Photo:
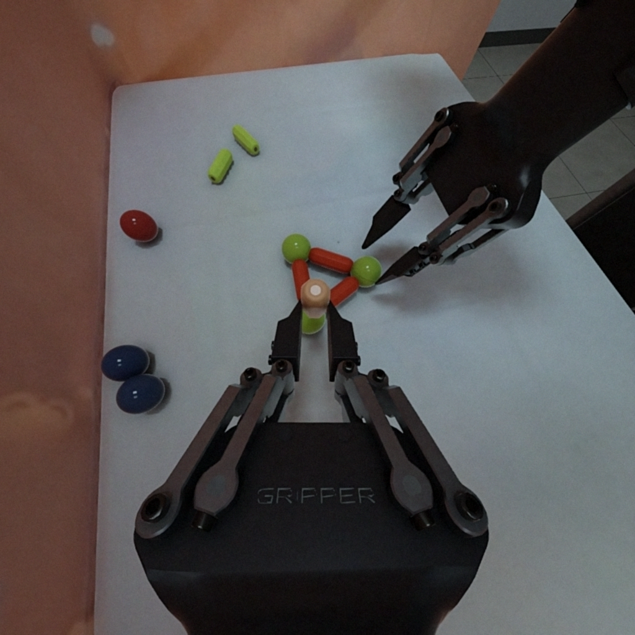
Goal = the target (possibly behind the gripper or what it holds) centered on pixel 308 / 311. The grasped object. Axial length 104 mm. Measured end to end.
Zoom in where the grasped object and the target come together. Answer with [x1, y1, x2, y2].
[270, 270, 370, 370]
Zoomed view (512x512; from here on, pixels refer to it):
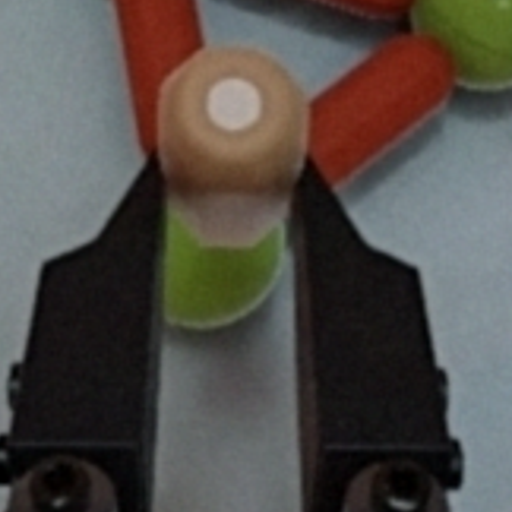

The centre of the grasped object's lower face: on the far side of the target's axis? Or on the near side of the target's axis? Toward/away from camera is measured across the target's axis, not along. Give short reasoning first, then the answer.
Leading end at x=228, y=228, target at x=199, y=213
Gap along the axis ≈ 7.8 mm
Pushed straight on, it lands at x=227, y=241
Its miss has a component of 27.3 px to the near side
Scale that way ≈ 5.02 px/mm
Offset = 27.3 / 5.02 = 5.4 mm
Answer: Near side

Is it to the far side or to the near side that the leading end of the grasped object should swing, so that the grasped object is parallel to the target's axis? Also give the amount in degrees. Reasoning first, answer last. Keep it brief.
If it were straight, the grasped object would be seen about 19° from end-on
It's seen about 10° from end-on
Its rear end leans 19 - 10 = 9° to the near side, so its leading end points to the far side
Answer: Near side, 9°

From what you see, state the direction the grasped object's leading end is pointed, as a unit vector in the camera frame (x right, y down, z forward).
[-0.02, 0.17, 0.99]

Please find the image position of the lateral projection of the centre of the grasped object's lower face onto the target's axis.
x=199, y=199

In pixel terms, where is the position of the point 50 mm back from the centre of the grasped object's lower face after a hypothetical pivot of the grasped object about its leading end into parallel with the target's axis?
x=235, y=111
